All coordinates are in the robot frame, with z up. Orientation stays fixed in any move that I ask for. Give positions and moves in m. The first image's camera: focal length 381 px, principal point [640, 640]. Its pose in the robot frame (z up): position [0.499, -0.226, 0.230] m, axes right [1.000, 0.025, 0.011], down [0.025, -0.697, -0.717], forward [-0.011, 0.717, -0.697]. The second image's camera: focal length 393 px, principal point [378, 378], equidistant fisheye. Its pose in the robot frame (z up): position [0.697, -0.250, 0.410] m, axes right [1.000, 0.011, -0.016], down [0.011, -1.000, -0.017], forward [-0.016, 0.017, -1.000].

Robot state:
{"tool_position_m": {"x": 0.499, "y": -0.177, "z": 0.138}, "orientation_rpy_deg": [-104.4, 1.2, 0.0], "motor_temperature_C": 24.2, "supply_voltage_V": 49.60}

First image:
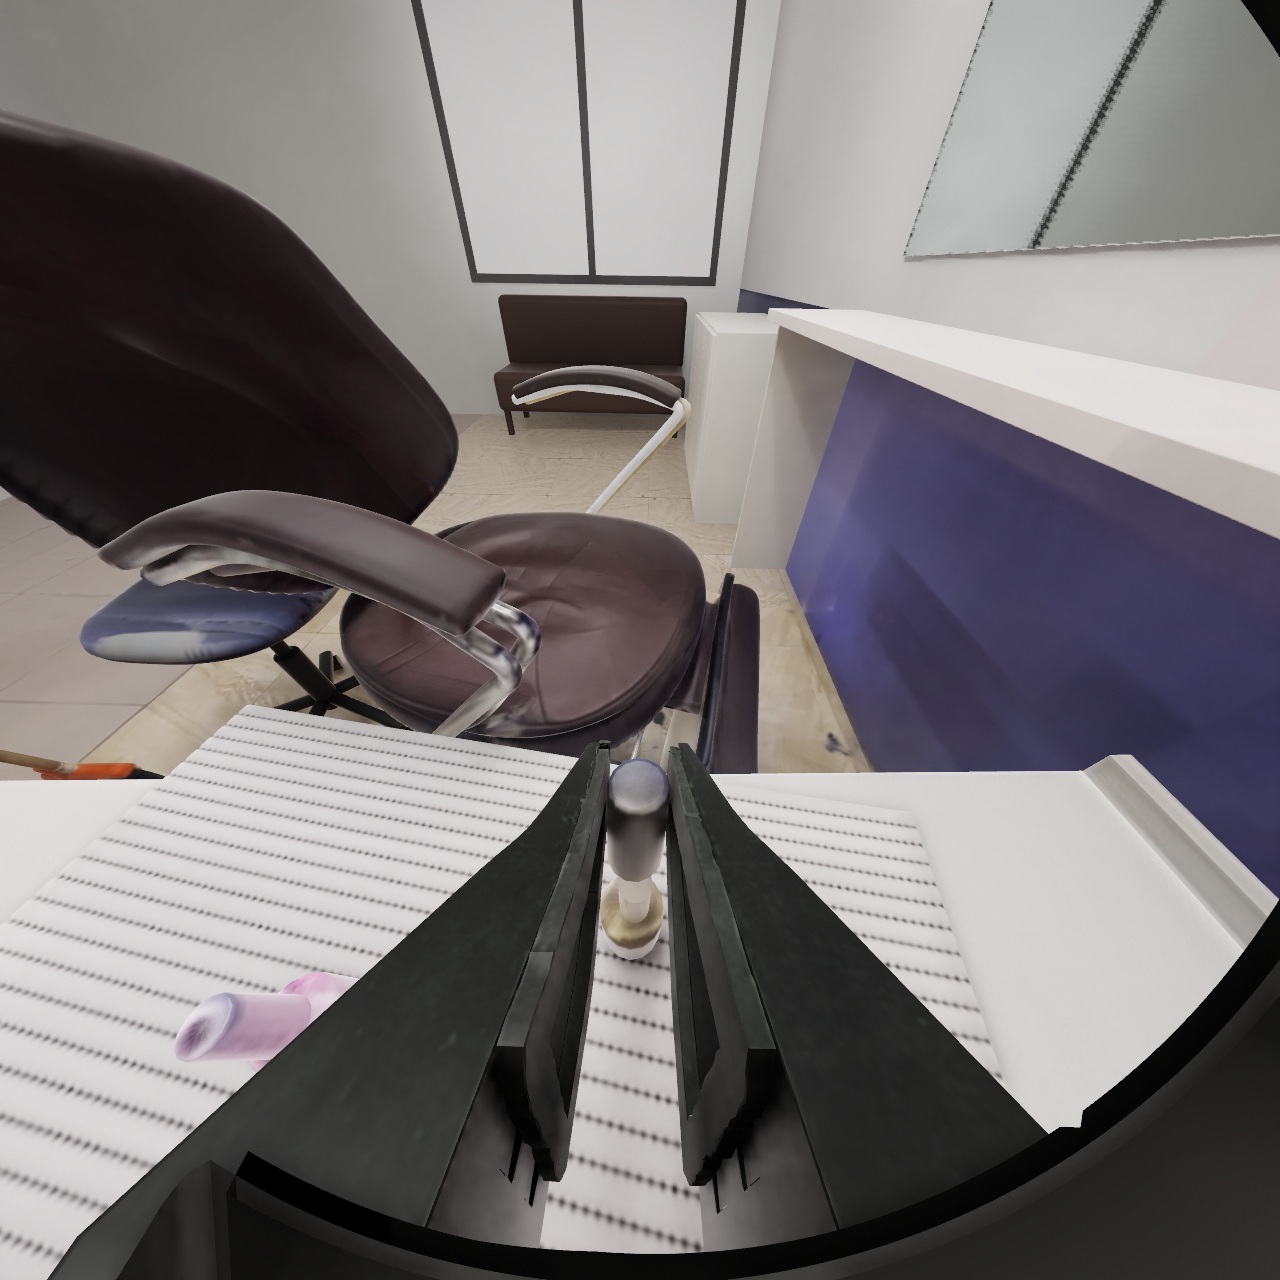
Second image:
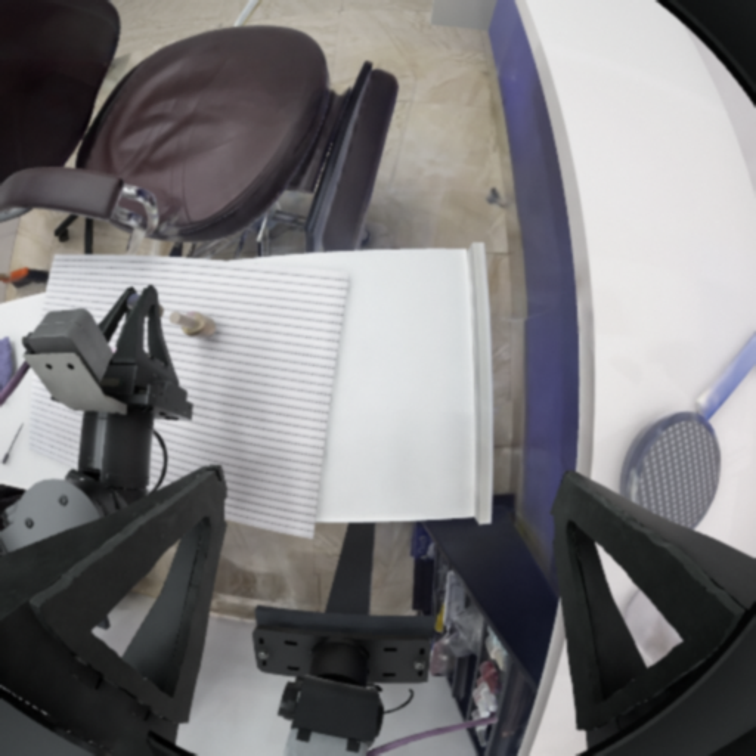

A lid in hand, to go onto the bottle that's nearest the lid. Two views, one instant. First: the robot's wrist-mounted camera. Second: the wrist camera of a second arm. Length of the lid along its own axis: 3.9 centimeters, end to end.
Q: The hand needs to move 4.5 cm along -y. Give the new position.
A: {"x": 0.499, "y": -0.222, "z": 0.138}
